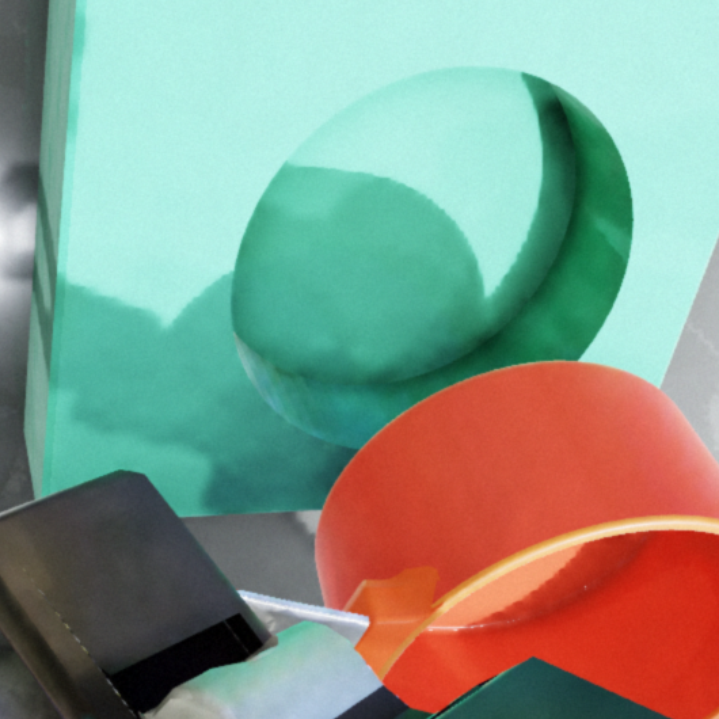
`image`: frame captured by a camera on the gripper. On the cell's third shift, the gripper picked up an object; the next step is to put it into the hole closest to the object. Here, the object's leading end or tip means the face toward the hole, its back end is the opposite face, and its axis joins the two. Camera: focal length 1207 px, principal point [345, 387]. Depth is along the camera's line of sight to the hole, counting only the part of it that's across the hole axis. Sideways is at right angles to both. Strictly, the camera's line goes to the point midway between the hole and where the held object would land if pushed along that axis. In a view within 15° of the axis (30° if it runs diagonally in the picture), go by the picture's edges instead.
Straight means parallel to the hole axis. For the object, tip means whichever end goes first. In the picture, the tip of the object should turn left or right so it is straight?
left

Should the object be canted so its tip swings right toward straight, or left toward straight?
Left

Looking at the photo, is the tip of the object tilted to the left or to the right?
To the right.

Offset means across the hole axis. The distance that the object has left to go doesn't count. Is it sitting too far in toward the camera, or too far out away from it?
Too far out away from it

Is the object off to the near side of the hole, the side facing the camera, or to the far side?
far

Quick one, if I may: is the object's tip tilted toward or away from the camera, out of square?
Toward

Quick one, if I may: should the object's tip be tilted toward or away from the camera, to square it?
Away
